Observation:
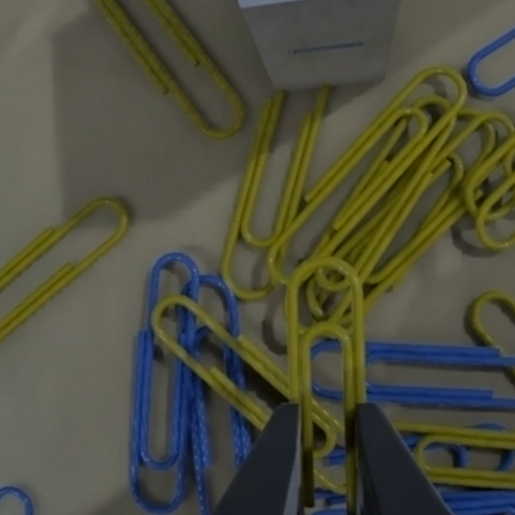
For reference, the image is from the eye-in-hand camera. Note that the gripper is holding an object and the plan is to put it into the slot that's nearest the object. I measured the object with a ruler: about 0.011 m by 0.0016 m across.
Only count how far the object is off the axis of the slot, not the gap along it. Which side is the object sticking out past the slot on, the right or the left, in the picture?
left
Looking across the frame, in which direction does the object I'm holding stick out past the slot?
To the left.
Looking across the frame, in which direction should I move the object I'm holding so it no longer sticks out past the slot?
To the right.
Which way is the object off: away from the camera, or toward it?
toward
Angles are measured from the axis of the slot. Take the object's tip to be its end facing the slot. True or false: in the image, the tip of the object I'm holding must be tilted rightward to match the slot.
False
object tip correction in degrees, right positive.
-5.0
